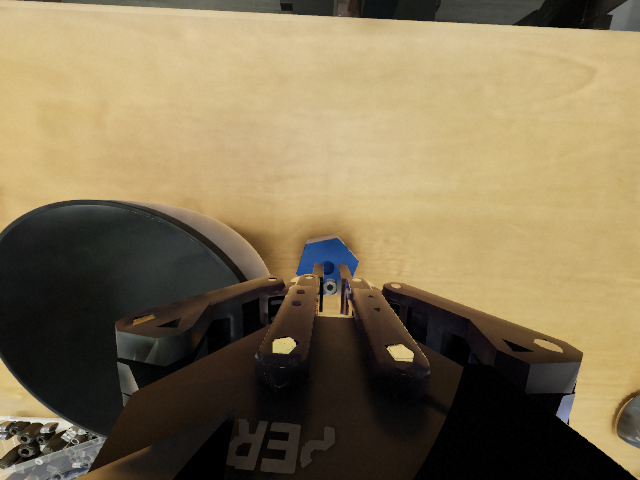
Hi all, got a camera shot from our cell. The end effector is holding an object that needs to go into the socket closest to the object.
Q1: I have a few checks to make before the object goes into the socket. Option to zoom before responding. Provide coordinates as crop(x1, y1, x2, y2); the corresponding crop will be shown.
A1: crop(280, 230, 380, 330)
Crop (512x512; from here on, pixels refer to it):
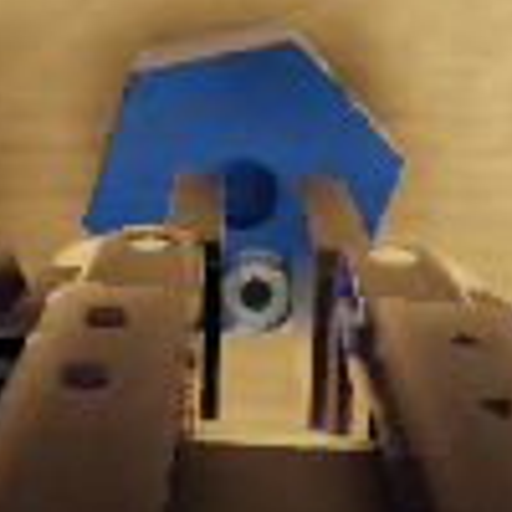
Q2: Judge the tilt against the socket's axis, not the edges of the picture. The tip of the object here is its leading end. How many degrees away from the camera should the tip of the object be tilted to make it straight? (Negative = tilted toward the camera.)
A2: -14°
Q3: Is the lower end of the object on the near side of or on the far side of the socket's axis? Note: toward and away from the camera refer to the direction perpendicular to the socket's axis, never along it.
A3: Far side
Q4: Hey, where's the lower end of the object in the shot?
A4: [255, 284]
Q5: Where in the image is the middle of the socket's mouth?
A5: [242, 194]
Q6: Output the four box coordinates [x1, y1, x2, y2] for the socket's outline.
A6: [204, 158, 279, 229]
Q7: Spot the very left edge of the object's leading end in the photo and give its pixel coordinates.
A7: [219, 288]
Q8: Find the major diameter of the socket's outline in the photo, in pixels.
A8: 74
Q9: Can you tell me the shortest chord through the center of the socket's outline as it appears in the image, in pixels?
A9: 71
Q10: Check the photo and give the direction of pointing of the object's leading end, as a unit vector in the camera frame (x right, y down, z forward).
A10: [0.03, 0.07, 1.00]
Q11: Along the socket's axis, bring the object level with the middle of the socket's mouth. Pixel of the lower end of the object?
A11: [248, 228]
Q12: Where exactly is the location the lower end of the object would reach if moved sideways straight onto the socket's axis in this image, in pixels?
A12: [248, 244]
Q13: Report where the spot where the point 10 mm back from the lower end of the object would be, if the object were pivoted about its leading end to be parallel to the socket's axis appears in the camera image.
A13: [259, 312]
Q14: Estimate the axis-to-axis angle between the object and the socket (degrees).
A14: 14
